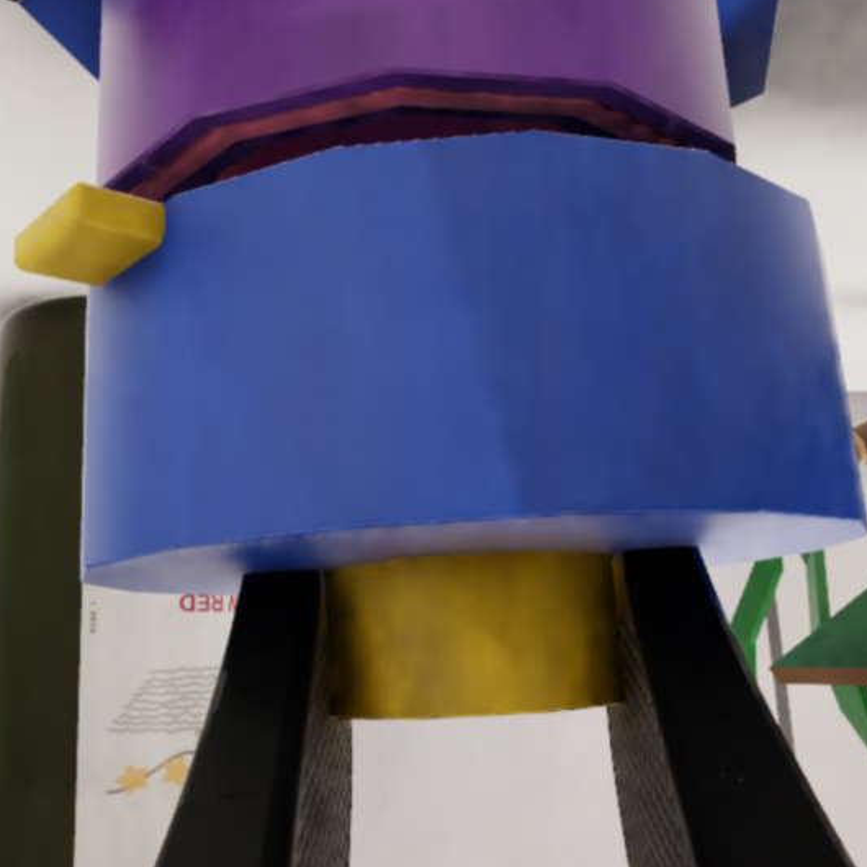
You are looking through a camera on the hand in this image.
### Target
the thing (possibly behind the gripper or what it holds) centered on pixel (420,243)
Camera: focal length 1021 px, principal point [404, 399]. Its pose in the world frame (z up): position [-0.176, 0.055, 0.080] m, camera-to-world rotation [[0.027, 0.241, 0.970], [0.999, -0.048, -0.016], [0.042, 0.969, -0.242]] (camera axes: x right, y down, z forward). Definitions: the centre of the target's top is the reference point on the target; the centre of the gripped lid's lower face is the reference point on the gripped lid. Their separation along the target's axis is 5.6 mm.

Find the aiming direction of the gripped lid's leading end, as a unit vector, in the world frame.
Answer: [0.00, -0.01, -1.00]
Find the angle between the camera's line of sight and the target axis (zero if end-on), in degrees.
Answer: 67
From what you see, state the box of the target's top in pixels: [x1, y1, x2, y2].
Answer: [95, 73, 739, 337]
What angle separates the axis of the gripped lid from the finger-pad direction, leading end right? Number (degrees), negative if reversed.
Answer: 0
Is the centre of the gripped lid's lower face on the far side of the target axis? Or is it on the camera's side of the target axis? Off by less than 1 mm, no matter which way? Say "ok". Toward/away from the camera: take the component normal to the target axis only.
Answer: far side
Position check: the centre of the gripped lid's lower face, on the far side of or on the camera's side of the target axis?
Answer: far side
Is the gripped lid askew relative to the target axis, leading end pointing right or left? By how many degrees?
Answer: 1 deg left
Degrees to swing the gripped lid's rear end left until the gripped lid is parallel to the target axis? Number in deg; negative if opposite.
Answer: 1
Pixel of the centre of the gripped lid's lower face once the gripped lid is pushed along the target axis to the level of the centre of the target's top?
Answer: [446, 253]
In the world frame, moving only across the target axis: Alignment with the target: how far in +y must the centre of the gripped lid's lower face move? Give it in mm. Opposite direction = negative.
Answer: -2.7
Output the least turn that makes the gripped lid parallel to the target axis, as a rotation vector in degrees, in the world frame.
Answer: [1, 0, 0]
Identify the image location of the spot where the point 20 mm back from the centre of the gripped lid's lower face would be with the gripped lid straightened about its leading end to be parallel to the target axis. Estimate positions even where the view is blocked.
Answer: [460, 499]
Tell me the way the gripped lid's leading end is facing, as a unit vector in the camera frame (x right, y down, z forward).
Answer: [-0.05, -0.97, 0.24]
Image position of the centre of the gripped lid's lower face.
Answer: [449, 304]
